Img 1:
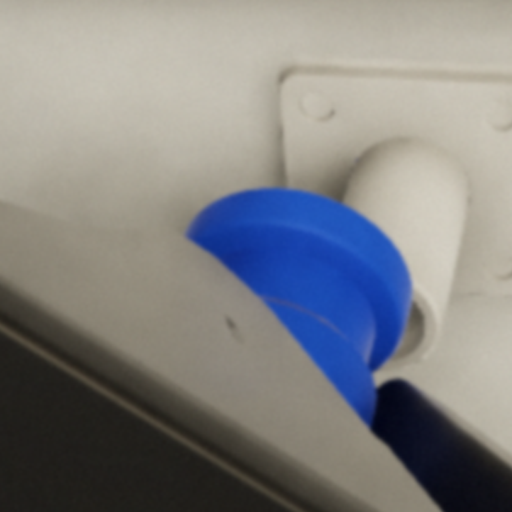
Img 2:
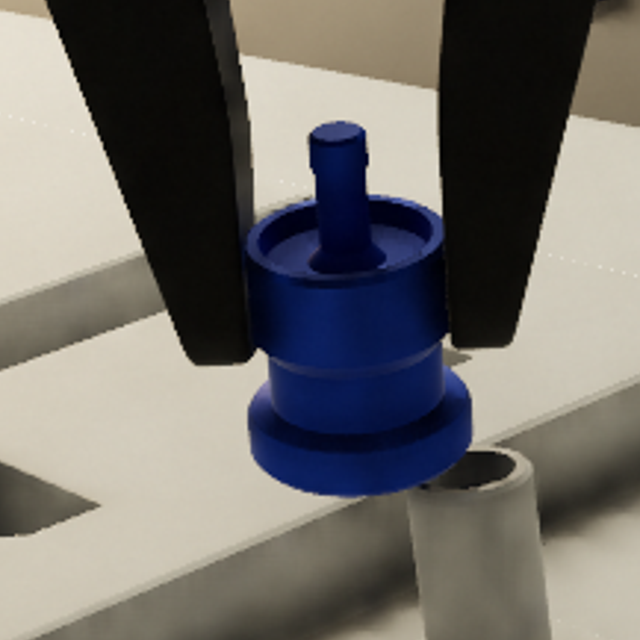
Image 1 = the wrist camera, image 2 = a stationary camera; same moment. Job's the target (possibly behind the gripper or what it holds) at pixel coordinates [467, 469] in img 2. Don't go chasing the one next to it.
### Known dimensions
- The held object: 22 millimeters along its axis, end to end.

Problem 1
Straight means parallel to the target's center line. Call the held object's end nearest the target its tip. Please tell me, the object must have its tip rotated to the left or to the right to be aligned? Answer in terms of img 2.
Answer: To the right.
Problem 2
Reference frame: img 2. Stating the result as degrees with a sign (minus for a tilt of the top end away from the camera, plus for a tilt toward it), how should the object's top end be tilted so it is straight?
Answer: -8°
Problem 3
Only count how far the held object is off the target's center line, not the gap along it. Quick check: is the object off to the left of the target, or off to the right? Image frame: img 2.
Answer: It's off to the left.
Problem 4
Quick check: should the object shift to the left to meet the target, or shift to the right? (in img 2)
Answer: It should shift to the right.
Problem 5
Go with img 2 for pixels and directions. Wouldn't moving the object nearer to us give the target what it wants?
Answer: Yes
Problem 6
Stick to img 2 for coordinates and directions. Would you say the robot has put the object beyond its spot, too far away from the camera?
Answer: Yes
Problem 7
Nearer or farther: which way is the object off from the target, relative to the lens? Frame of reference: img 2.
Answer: Farther
